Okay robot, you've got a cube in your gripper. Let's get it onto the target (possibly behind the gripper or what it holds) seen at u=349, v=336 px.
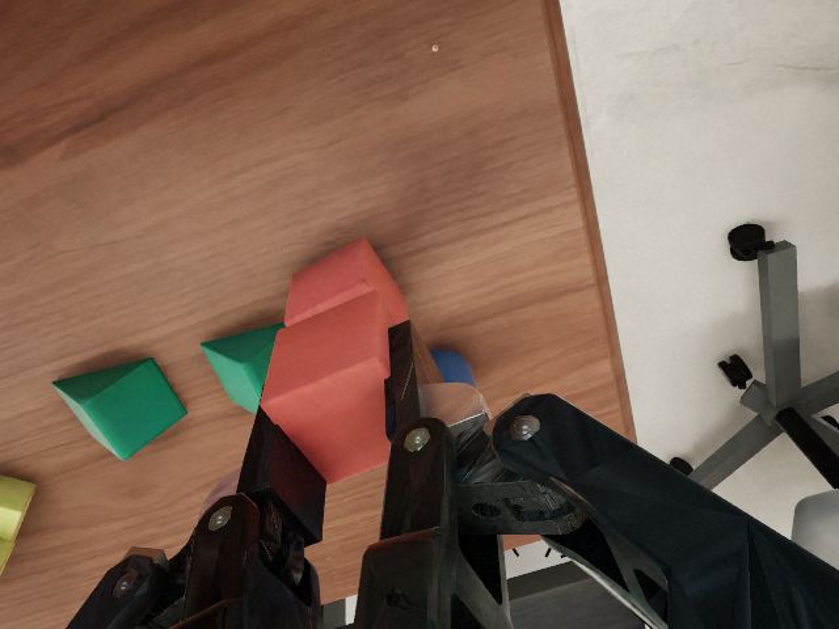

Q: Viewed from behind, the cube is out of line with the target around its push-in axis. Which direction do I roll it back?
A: Counterclockwise

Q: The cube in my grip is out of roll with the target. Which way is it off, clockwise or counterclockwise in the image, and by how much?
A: Clockwise, by 5°.

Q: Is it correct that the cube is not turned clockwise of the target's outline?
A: No

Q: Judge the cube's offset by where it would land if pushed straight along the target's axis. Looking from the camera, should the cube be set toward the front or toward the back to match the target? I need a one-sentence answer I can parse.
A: It should be set toward the back.

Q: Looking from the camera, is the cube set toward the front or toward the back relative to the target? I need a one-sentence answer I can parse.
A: It is set toward the front.

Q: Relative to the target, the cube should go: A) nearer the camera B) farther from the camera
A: B

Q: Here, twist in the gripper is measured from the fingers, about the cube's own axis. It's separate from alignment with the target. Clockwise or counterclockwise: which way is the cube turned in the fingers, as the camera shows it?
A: clockwise

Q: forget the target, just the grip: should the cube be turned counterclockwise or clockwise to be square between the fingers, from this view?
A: counterclockwise

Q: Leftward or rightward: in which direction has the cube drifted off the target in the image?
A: Rightward

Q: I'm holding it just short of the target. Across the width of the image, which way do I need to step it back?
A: To the left.

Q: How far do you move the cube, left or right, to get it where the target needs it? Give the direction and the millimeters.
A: 0.7 mm left
